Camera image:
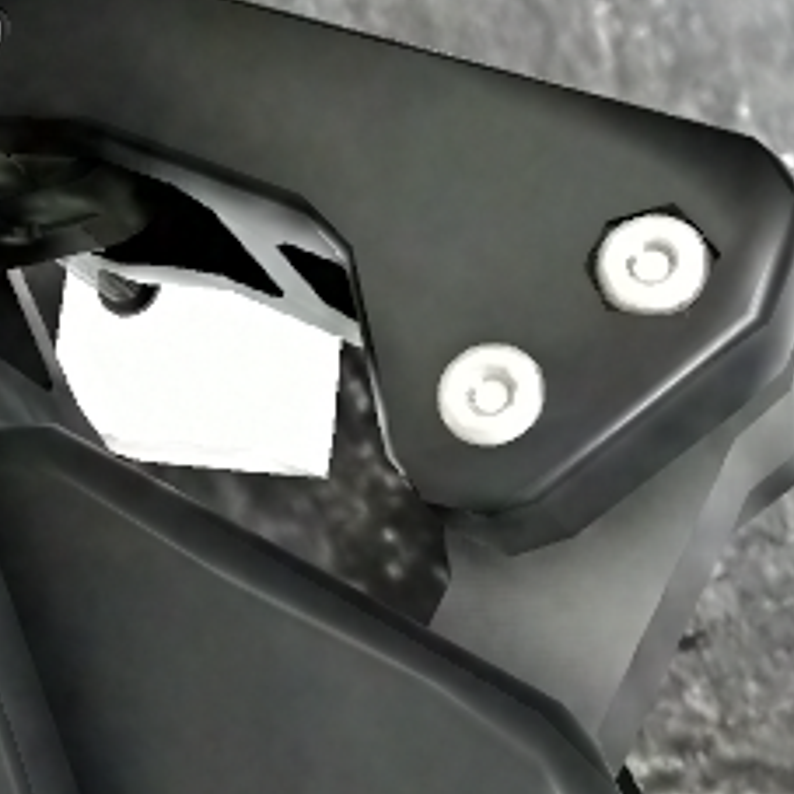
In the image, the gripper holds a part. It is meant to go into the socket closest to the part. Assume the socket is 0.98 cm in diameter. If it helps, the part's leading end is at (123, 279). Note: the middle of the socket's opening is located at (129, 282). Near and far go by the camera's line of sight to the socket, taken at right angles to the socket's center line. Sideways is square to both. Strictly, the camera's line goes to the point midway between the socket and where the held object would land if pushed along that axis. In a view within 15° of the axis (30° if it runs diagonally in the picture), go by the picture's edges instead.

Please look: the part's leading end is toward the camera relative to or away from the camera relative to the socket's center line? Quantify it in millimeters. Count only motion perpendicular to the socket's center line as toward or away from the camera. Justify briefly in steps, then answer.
Leading end at (123, 279), socket at (129, 282)
Gap along the axis ≈ 7.3 mm
Pushed straight in, it lands at (140, 289)
Its miss has a component of 13.2 px toward the camera
Scale that way ≈ 5.58 px/mm
Offset = 13.2 / 5.58 = 2.4 mm
Answer: 2.4 mm toward

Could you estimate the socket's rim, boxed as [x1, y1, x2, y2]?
[101, 252, 157, 312]

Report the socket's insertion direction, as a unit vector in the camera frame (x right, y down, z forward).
[0.36, 0.24, 0.90]

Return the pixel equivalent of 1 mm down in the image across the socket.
6.2

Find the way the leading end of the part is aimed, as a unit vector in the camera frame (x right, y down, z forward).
[0.37, 0.30, 0.88]

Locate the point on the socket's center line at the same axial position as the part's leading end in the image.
(111, 272)

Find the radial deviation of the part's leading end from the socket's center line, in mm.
2.4
